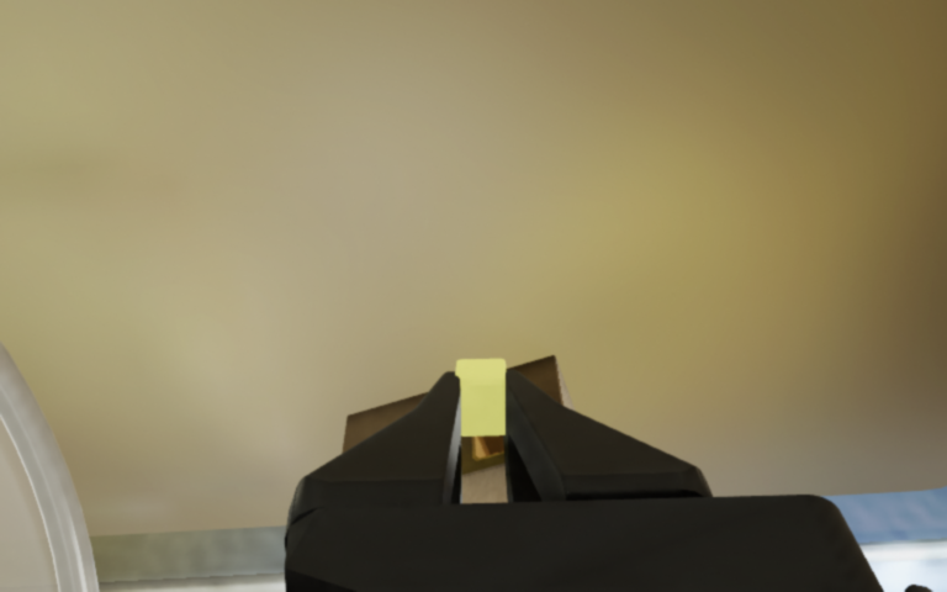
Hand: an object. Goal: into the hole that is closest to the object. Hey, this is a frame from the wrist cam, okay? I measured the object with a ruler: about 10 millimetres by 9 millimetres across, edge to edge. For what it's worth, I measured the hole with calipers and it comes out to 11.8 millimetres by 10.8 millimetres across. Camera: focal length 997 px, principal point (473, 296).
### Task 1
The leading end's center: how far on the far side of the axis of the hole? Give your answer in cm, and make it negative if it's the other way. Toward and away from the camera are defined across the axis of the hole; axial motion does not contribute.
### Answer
-0.38

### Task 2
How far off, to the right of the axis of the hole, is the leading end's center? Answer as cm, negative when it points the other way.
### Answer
-0.27

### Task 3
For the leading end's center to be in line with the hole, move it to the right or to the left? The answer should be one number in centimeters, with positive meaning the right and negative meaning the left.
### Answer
0.27

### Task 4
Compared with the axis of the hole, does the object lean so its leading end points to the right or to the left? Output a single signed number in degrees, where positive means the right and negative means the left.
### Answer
-16.0
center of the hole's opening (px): (501, 435)
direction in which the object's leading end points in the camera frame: [0.05, 0.87, 0.49]
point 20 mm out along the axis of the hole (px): (470, 362)
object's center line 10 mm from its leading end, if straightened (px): (467, 388)
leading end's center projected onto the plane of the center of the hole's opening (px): (494, 450)
